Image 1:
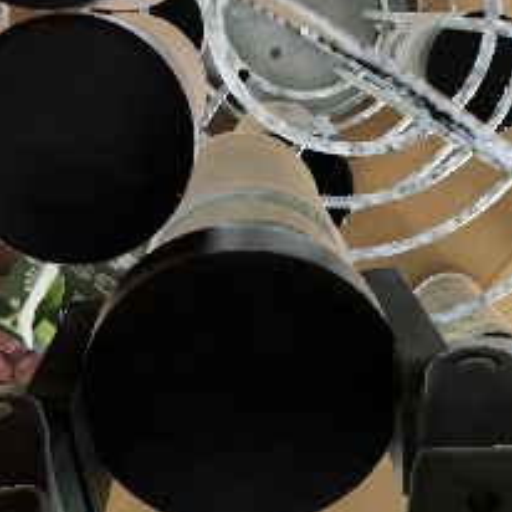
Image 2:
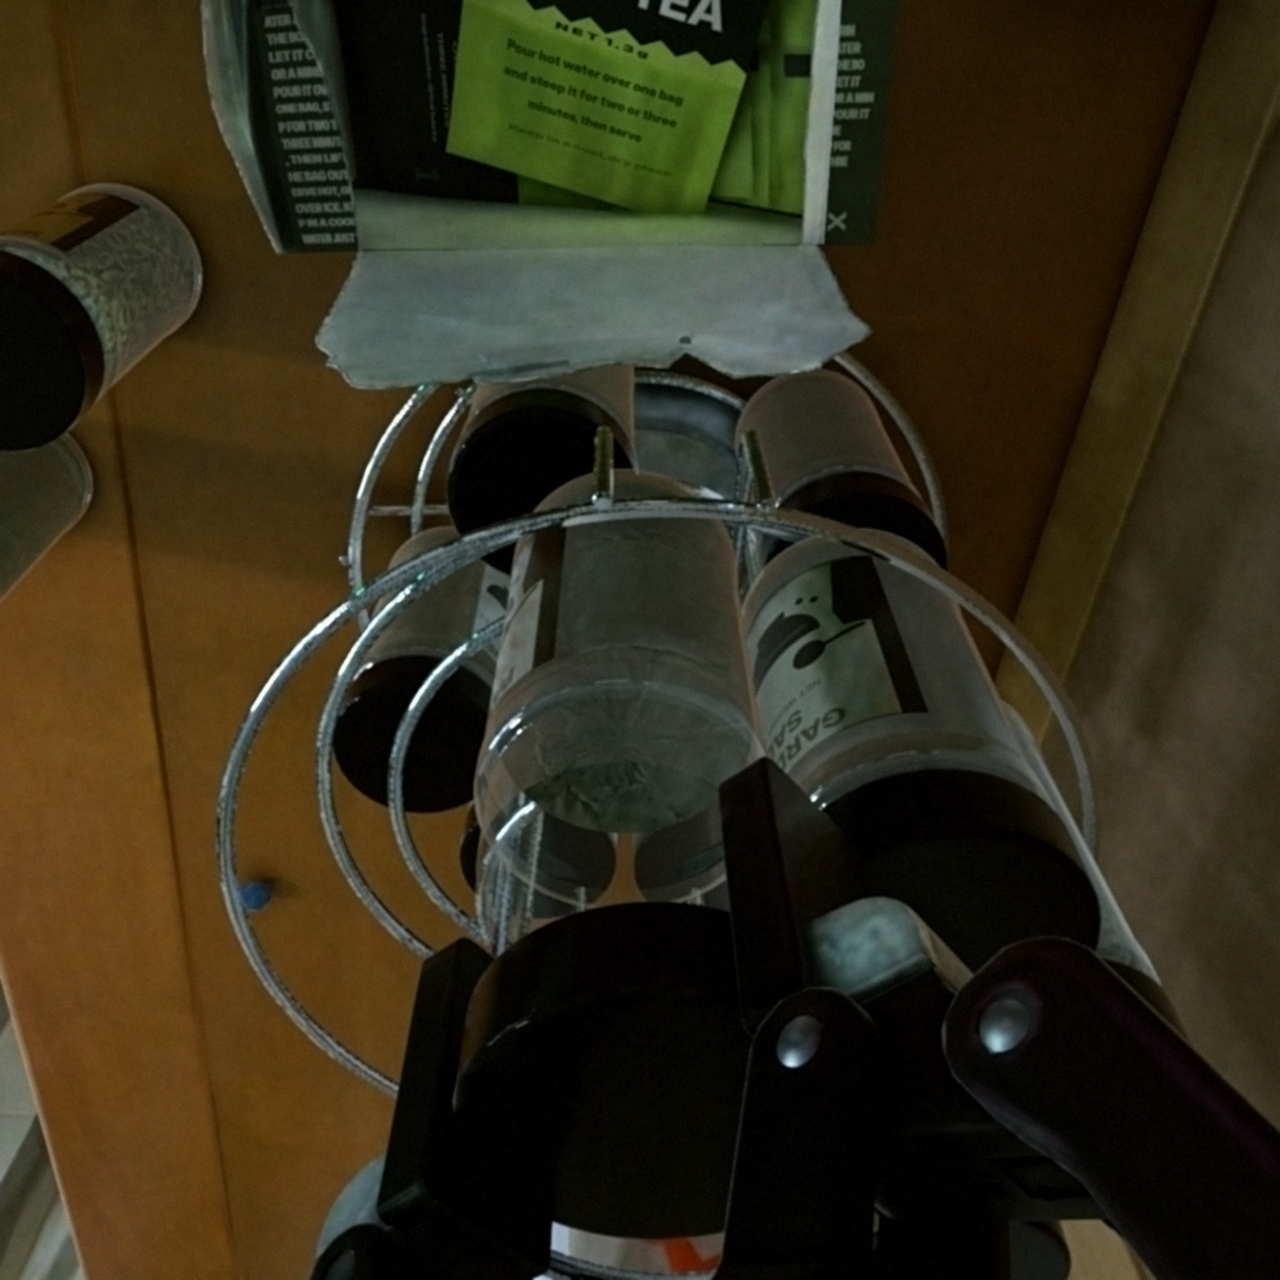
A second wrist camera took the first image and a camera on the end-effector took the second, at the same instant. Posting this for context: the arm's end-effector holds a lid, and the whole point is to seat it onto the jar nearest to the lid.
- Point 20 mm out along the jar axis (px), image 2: (623, 908)
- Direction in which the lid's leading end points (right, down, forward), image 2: [0.01, -0.54, 0.84]
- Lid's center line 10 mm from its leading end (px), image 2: (654, 1109)
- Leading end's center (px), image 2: (654, 1034)
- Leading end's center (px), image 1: (240, 365)
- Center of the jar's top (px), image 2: (623, 808)

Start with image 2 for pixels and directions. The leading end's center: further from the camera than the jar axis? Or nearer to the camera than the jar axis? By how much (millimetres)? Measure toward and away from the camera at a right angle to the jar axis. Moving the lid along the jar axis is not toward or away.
Further, 2 mm
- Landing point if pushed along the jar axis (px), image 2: (649, 820)

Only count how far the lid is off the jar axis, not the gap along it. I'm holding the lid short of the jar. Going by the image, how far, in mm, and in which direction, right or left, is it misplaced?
4 mm, right

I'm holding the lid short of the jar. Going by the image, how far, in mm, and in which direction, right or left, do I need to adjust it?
4 mm, left
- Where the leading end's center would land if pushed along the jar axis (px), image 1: (238, 276)

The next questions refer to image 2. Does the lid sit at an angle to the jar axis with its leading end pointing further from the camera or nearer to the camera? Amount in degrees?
Nearer, 0.3°

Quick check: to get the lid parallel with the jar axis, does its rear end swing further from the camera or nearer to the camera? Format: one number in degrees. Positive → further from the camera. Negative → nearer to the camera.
-0.3
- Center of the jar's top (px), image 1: (247, 295)
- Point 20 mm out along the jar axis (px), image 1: (250, 338)

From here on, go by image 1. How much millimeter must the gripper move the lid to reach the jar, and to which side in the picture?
2 mm to the right

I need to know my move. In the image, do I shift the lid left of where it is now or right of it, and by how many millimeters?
Right of it, 2 mm
